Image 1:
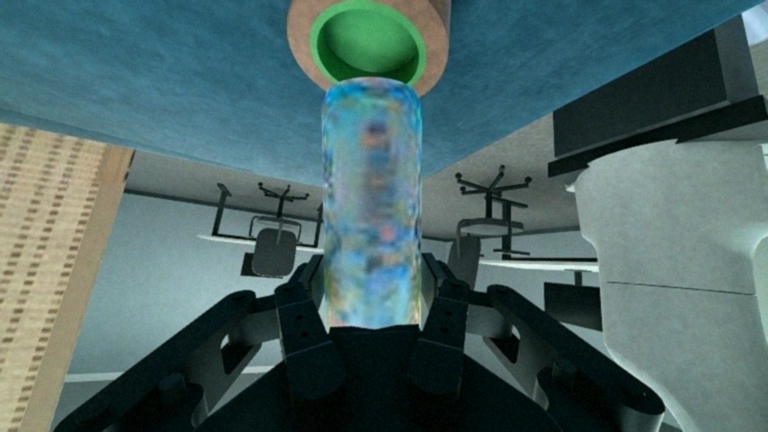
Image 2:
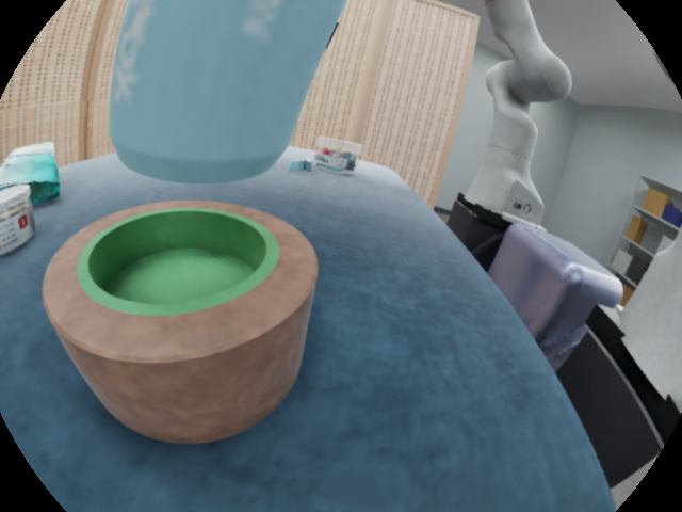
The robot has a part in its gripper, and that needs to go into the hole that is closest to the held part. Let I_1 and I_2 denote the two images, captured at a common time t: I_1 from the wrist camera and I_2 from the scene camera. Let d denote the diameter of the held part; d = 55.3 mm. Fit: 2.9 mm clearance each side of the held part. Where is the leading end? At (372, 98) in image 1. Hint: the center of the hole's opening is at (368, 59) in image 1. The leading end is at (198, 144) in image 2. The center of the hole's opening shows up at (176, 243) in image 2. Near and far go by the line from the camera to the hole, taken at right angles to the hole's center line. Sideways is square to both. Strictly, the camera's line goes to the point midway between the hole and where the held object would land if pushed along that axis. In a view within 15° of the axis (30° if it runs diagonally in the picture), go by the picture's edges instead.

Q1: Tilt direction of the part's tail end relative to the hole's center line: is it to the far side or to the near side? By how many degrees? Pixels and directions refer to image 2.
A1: 15° to the near side
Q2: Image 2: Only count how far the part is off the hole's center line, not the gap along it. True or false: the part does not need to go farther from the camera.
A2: True
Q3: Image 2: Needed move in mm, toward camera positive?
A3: 4.1 mm
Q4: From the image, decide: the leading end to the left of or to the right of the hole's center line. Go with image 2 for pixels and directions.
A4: Right
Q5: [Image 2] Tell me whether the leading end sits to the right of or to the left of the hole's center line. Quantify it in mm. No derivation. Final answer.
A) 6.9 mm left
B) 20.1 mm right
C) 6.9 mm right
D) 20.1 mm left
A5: C
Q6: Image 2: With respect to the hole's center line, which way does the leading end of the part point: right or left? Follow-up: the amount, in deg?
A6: 2° left
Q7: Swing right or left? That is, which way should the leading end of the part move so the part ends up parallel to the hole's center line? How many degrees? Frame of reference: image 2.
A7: 2° right
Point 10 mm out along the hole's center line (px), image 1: (366, 73)
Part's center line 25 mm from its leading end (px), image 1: (372, 143)
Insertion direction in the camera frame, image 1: [0.10, -0.98, 0.20]
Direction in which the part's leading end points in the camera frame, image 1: [0.00, -1.00, -0.05]
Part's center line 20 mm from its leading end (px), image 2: (210, 80)
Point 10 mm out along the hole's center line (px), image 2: (174, 213)
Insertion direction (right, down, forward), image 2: [-0.21, 0.87, 0.44]
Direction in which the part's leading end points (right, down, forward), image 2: [-0.37, 0.72, 0.59]
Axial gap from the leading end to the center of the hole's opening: 30.6 mm
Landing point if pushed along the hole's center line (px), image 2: (195, 236)
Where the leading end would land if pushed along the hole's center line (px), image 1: (377, 52)
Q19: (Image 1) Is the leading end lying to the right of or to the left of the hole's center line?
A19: Right
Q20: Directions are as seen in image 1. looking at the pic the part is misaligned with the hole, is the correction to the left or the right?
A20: to the left
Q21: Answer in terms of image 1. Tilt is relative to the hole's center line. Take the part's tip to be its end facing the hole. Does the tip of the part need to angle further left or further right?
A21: Further right
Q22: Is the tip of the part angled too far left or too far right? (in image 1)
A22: Too far left
